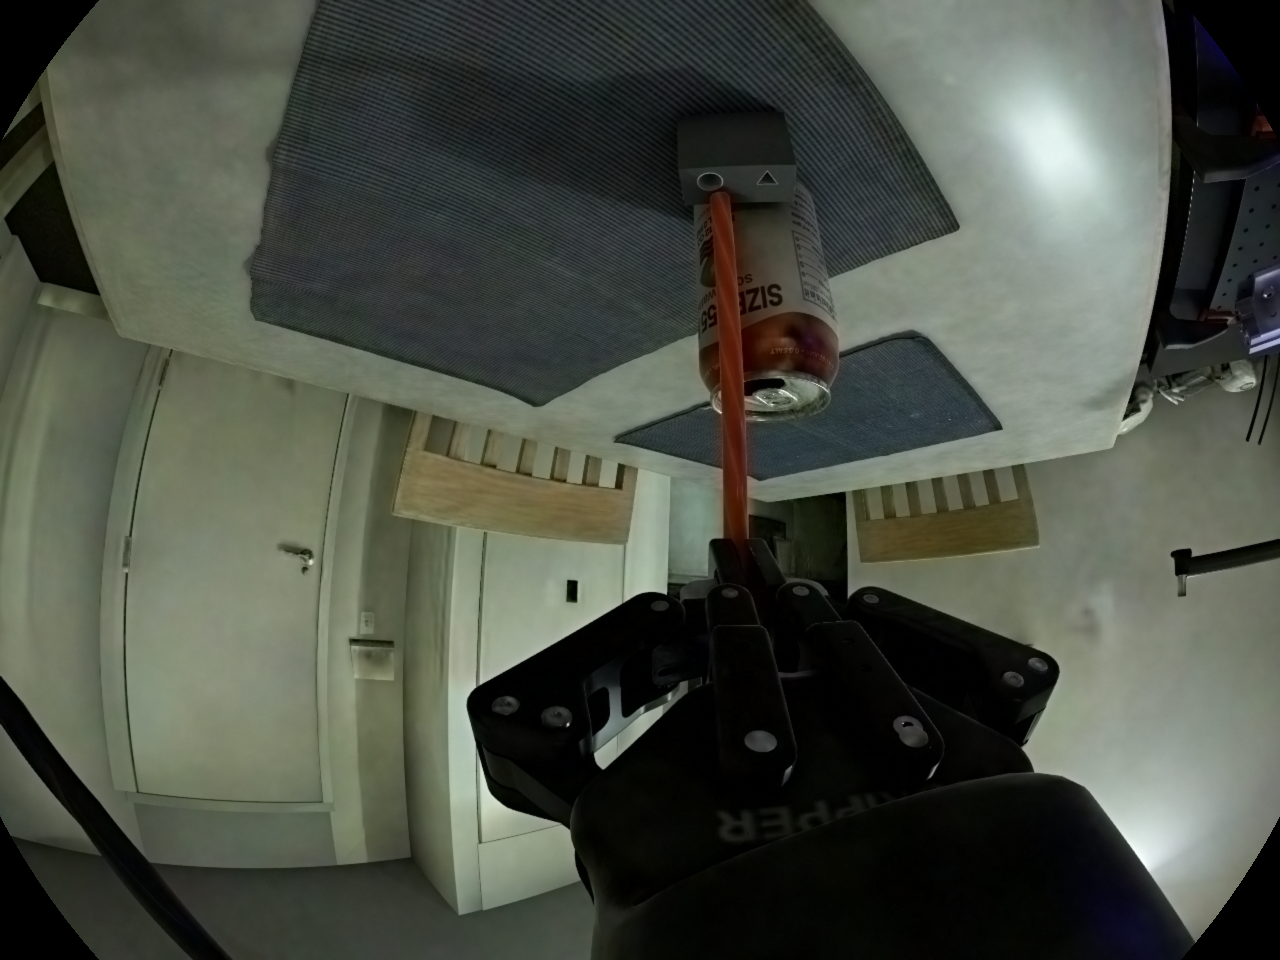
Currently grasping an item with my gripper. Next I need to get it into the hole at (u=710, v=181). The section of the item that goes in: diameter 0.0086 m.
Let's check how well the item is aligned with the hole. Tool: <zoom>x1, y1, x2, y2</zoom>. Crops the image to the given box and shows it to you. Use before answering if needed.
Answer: <zoom>670, 160, 770, 260</zoom>
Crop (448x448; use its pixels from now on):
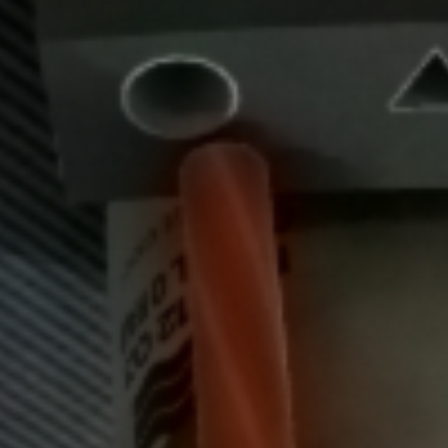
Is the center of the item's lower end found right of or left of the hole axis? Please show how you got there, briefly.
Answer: Leading end at [223, 168], hole at [179, 97]
Gap along the axis ≈ 2.0 mm
Pushed straight in, it lands at [222, 154]
Its miss has a component of 38.2 px right
Scale that way ≈ 10.33 px/mm
Offset = 38.2 / 10.33 = 3.7 mm
Final answer: right
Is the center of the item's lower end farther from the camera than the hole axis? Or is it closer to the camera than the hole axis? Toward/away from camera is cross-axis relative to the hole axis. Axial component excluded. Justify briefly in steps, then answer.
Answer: Leading end at [223, 168], hole at [179, 97]
Gap along the axis ≈ 2.0 mm
Pushed straight in, it lands at [222, 154]
Its miss has a component of 58.6 px farther from the camera
Scale that way ≈ 7.13 px/mm
Offset = 58.6 / 7.13 = 8.2 mm
Final answer: farther
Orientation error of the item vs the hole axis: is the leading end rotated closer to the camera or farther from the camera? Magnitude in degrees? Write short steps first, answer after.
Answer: Leading end at [223, 168]
20 mm back along its center line: [236, 323]
If it were straight, that would be at [234, 313]
The difference has a component of 10.8 px farther from the camera
At about 6.87 px/mm, that's 10.8 / 6.87 = 1.6 mm
Its rear end leans asin(1.6 / 20) = 5° that way, so its leading end points closer to the camera
Final answer: closer, 5°
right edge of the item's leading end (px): [267, 166]
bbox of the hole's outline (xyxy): [126, 60, 232, 134]
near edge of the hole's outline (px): [176, 60]
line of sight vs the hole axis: 43°
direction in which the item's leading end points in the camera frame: [0.01, -0.99, 0.15]
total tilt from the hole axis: 5°
